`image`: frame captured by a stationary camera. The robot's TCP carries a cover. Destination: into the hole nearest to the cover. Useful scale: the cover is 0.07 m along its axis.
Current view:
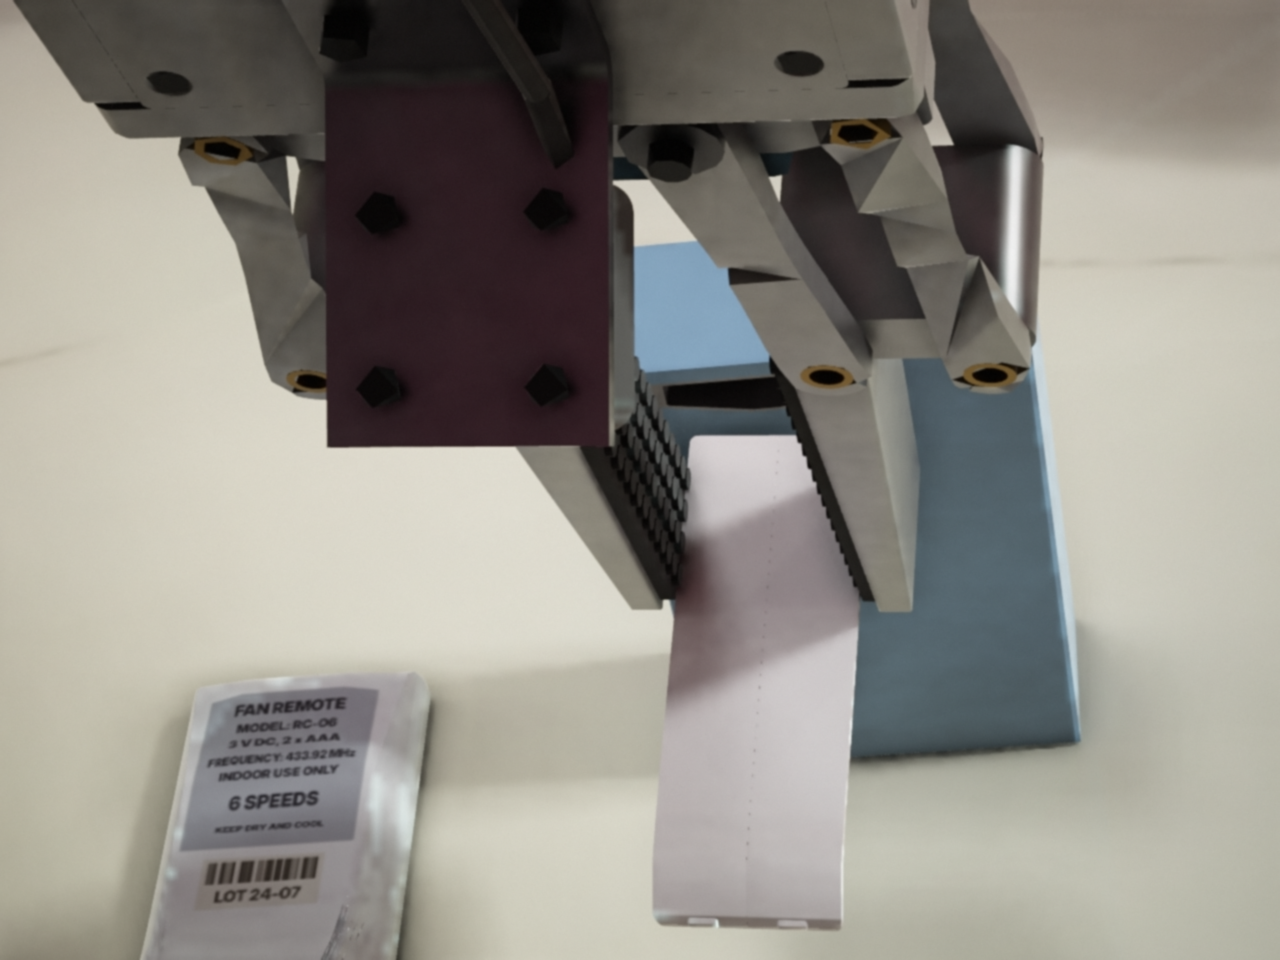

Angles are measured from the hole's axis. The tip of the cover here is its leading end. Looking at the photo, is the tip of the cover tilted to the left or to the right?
To the right.
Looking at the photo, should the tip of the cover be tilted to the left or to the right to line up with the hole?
To the left.
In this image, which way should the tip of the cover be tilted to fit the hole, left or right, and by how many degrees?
Left, 2 degrees
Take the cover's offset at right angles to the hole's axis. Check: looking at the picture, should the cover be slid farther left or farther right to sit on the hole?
Farther left
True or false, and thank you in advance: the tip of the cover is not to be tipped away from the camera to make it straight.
False
